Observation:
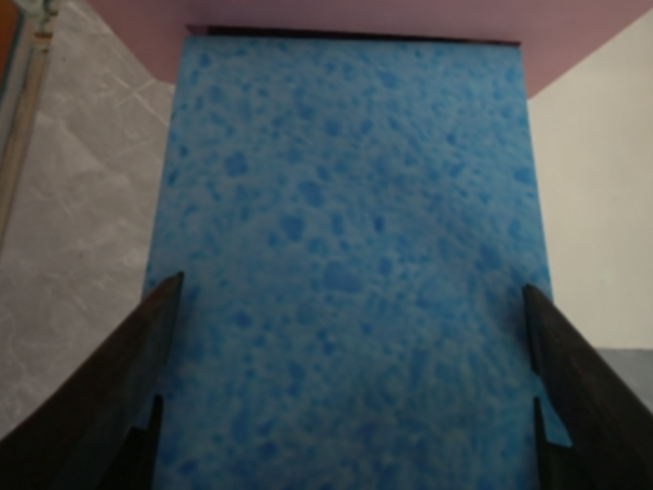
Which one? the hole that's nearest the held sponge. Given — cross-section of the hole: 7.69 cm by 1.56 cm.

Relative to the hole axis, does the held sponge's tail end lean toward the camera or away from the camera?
toward

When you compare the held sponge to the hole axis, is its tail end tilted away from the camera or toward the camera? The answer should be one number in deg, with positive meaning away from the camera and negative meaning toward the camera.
-4

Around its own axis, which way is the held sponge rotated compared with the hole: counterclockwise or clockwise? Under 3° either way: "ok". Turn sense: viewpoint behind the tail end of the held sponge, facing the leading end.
counterclockwise

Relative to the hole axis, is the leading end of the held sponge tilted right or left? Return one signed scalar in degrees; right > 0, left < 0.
0

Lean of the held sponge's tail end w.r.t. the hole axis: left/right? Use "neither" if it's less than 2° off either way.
neither

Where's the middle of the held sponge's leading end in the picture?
[349, 51]

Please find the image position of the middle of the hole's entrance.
[352, 46]

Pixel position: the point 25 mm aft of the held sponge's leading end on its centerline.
[346, 153]

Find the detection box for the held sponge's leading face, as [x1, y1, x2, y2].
[186, 32, 519, 68]

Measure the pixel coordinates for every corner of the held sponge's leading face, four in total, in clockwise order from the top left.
[186, 32], [519, 40], [500, 68], [203, 60]

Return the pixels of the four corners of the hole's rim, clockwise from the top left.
[185, 22], [524, 41], [500, 67], [200, 50]

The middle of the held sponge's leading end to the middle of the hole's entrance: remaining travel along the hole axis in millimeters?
1.3 mm

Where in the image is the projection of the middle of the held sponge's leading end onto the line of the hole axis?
[352, 51]

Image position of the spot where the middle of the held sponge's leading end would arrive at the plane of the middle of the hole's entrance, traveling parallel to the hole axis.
[349, 46]
